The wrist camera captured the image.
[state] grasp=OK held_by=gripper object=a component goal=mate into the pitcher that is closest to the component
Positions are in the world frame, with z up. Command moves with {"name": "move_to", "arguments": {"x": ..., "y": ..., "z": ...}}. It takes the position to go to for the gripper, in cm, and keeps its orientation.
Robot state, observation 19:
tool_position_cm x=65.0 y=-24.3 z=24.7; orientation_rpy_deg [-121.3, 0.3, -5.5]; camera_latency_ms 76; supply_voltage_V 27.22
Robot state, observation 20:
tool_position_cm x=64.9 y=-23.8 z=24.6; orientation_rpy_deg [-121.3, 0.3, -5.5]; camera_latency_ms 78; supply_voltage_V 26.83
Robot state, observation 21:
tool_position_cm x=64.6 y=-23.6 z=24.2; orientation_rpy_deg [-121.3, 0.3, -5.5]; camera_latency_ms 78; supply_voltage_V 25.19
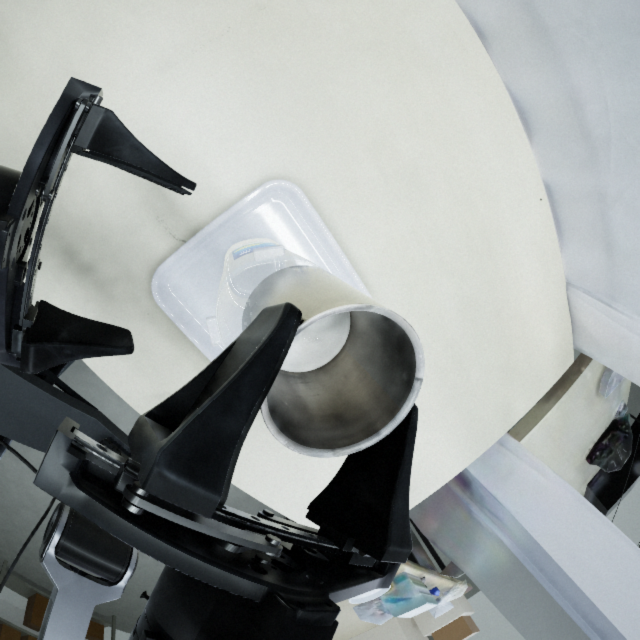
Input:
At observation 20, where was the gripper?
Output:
x=64.9 y=-23.8 z=24.6
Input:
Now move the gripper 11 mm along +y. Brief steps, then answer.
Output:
Now at x=64.6 y=-23.6 z=24.2
Move by x=0.0 y=1.1 z=0.0
x: 64.6 + 0.0 = 64.6
y: -23.6 + 1.1 = -22.5
z: 24.2 + 0.0 = 24.2
=> {"name": "move_to", "arguments": {"x": 64.6, "y": -22.5, "z": 24.2}}
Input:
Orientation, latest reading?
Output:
[-121.3, 0.3, -5.5]
